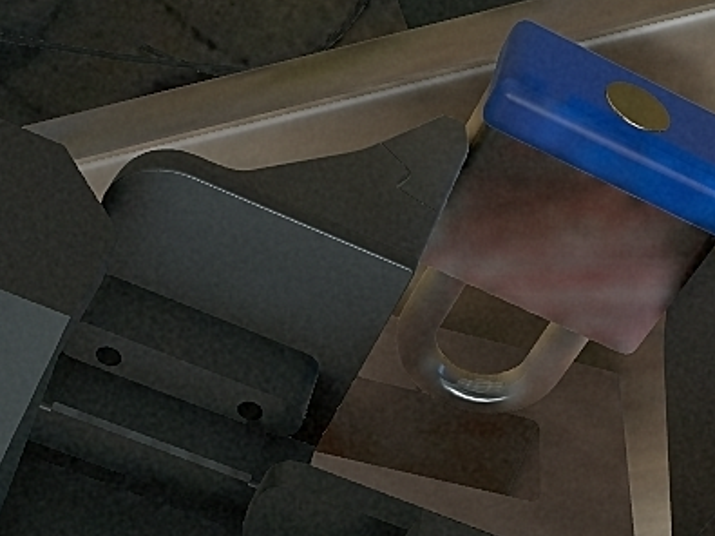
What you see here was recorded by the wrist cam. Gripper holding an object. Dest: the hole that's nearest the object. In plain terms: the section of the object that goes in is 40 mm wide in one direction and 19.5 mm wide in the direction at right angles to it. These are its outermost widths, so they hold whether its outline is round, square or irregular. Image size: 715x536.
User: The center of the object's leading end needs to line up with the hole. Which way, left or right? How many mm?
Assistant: 0.7 mm left
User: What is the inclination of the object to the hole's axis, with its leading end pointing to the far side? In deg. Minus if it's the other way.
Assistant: 5
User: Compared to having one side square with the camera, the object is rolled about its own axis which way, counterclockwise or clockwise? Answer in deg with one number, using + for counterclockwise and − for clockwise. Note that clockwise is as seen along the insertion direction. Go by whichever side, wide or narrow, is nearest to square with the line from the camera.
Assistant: 14
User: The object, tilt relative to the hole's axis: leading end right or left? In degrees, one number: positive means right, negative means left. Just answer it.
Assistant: -9
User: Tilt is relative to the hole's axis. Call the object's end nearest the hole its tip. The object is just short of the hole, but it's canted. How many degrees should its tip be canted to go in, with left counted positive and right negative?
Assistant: -9°
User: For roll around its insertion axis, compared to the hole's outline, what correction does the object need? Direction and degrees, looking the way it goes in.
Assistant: Counterclockwise 5°
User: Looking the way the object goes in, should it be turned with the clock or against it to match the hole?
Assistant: Against it
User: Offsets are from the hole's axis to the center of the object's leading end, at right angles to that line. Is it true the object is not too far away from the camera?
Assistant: No
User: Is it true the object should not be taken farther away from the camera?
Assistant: Yes
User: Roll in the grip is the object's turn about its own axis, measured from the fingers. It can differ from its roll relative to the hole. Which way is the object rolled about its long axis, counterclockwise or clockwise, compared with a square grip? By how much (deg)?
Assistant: 2° clockwise
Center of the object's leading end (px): (446, 398)
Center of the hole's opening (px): (428, 434)
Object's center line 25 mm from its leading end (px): (506, 307)
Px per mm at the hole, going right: 5.6
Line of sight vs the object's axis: 46°
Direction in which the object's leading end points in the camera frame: [-0.46, 0.71, 0.54]
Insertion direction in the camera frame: [-0.33, 0.82, 0.47]
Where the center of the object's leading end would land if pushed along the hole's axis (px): (439, 418)
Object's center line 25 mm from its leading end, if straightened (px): (488, 290)
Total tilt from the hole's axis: 10°
